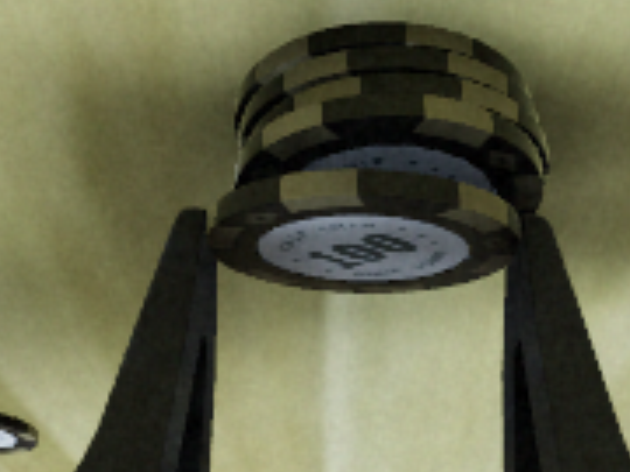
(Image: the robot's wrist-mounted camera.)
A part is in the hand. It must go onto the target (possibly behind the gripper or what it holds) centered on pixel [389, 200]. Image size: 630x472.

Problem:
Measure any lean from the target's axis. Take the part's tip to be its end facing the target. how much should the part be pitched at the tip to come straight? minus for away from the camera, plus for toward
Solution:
-7.8°
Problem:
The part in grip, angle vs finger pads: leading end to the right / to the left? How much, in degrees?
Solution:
Hard to tell from this view: somewhere between 15.0 degrees left and 17.0 degrees right. I'd look again from closer, or from another side.
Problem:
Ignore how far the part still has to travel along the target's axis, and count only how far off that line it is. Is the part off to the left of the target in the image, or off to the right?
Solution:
It's off to the left.
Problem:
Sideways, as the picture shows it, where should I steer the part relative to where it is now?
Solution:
Further right
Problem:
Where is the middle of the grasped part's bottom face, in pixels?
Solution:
(363, 227)
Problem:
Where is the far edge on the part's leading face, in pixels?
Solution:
(365, 272)
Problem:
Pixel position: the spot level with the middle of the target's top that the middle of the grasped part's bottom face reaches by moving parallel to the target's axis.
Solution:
(363, 202)
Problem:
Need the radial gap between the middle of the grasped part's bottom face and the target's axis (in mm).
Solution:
3.4 mm
